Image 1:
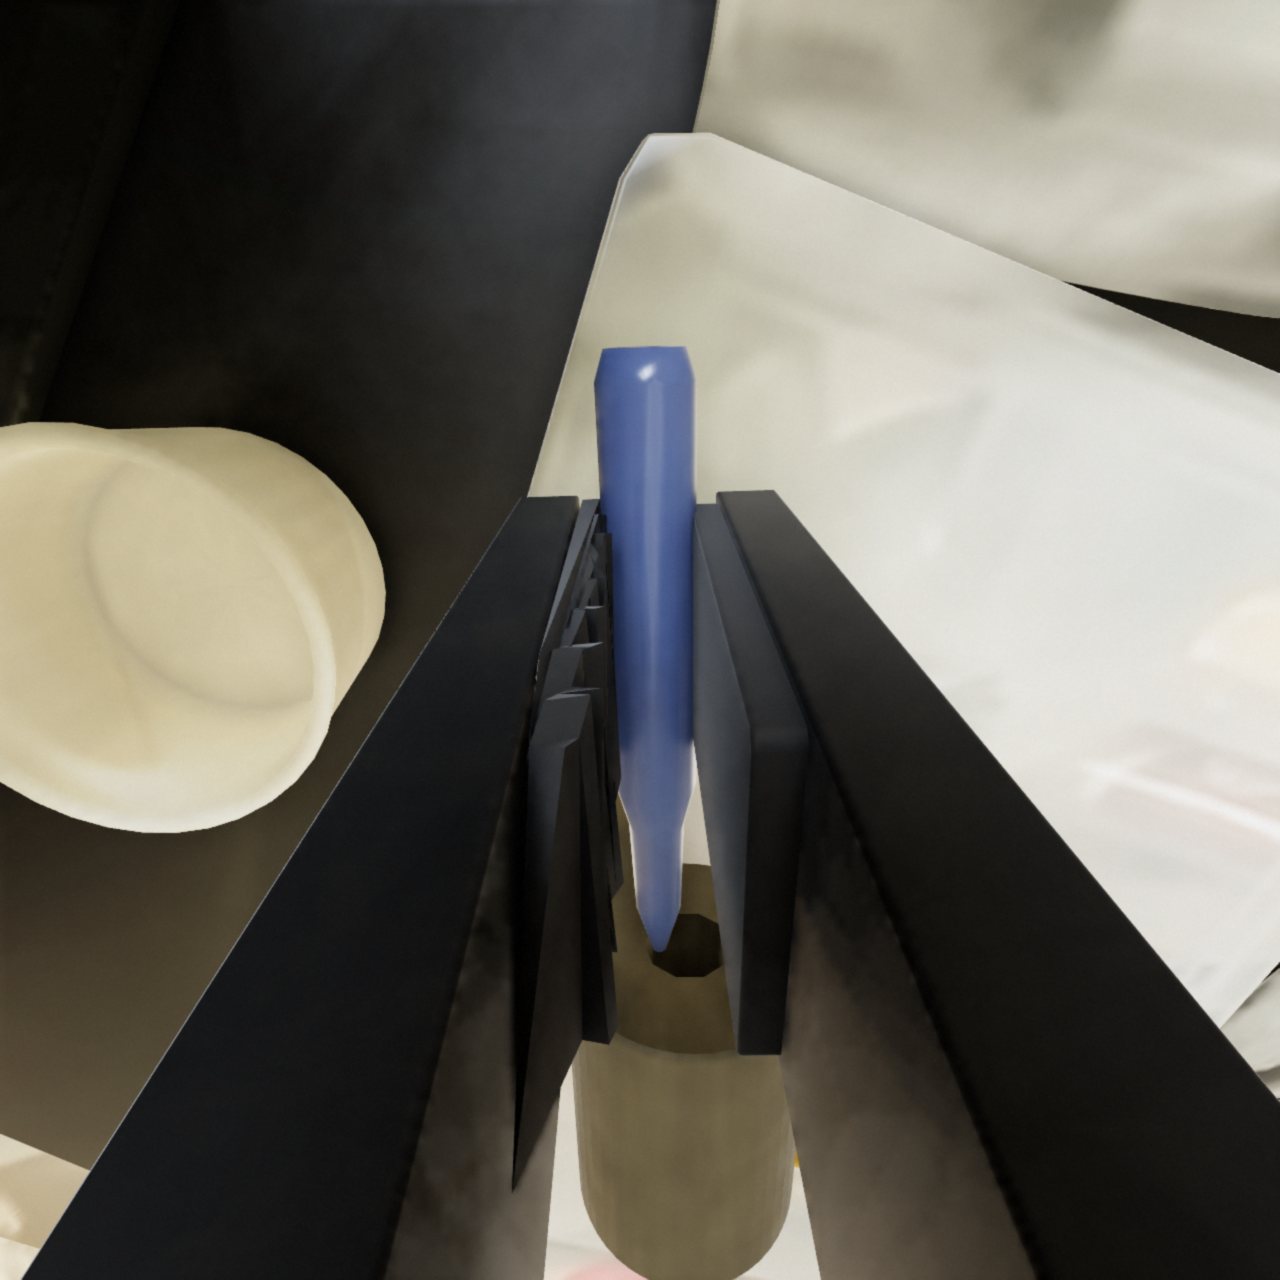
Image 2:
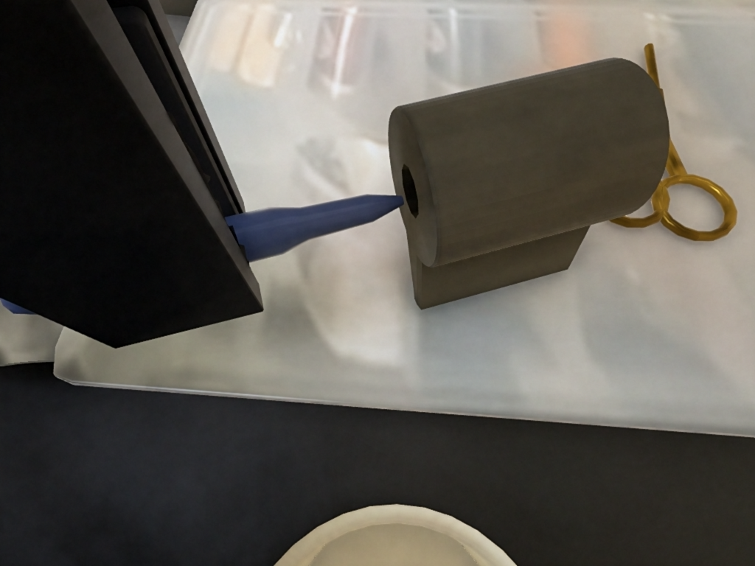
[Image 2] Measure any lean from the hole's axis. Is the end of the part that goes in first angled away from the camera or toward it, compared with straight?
away
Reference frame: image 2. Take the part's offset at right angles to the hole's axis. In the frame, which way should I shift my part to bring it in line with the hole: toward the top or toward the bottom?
top
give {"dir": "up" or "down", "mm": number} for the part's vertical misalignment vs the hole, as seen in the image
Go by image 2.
{"dir": "down", "mm": 1}
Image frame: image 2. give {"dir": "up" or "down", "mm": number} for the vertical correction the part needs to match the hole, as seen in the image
{"dir": "up", "mm": 1}
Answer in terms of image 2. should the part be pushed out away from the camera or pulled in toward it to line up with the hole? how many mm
pushed out away from the camera, 5 mm
